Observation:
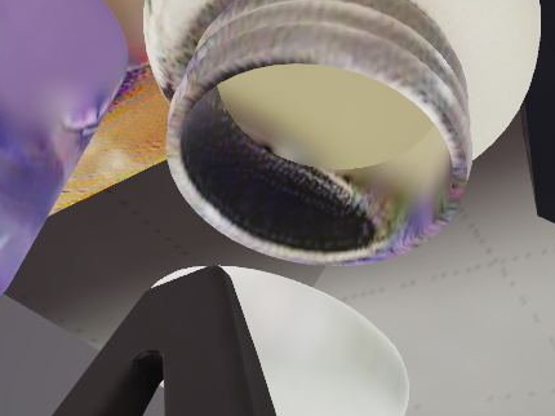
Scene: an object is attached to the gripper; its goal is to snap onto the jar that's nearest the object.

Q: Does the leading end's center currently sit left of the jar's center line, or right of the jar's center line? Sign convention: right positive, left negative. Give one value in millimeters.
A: -0.7

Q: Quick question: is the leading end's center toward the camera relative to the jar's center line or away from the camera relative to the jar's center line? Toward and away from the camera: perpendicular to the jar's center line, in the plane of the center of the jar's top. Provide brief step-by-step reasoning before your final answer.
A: Leading end at (280, 328), jar at (312, 179)
Gap along the axis ≈ 10.1 mm
Pushed straight on, it lands at (288, 282)
Its miss has a component of 105.0 px away from the camera
Scale that way ≈ 3.37 px/mm
Offset = 105.0 / 3.37 = 31.2 mm
So: away

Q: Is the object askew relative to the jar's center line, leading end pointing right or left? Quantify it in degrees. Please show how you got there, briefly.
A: Leading end at (280, 328)
10 mm back along its center line: (262, 378)
If it were straight, that would be at (270, 378)
The difference has a component of 8.2 px left
At about 5.64 px/mm, that's 8.2 / 5.64 = 1.5 mm
Its tail end leans asin(1.5 / 10) = 9° that way, so its leading end points right
So: right, 9 degrees
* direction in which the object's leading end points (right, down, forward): [0.30, -0.76, 0.57]
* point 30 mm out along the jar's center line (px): (280, 353)
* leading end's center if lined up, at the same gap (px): (303, 228)
